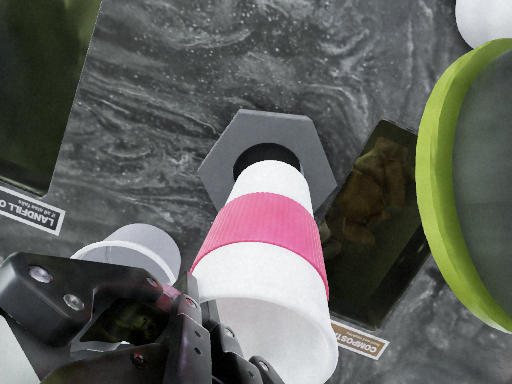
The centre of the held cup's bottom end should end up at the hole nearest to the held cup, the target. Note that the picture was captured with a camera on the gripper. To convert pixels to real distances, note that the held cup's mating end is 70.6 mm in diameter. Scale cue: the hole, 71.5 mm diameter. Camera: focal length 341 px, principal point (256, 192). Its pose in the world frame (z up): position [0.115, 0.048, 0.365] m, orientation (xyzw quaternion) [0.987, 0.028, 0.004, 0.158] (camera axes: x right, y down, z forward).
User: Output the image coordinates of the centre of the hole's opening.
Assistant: (267, 178)

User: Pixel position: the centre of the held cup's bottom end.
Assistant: (271, 192)

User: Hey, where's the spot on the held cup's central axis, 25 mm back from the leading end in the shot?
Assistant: (269, 208)

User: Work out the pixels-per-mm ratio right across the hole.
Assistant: 1.0

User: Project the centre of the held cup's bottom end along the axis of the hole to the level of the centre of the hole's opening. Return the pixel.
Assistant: (270, 183)

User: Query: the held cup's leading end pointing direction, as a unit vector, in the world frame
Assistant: [0.10, 0.23, -0.97]

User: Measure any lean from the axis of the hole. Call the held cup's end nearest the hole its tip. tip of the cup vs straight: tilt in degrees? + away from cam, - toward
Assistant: -12°

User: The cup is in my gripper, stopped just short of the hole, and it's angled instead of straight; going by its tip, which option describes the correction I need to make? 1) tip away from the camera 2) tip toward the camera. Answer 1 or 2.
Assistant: 1

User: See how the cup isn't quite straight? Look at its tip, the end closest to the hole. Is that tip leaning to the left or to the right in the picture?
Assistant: Right

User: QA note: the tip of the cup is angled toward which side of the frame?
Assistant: Right

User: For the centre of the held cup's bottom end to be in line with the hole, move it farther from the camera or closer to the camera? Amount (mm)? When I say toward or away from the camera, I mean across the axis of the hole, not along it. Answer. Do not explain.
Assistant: 5.5 mm closer

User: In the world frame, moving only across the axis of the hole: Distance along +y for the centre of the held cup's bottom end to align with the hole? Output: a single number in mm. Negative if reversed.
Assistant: +5.0

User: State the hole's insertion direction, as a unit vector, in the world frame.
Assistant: [0.00, 0.00, -1.00]

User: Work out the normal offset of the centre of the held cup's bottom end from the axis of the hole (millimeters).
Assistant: 5.9
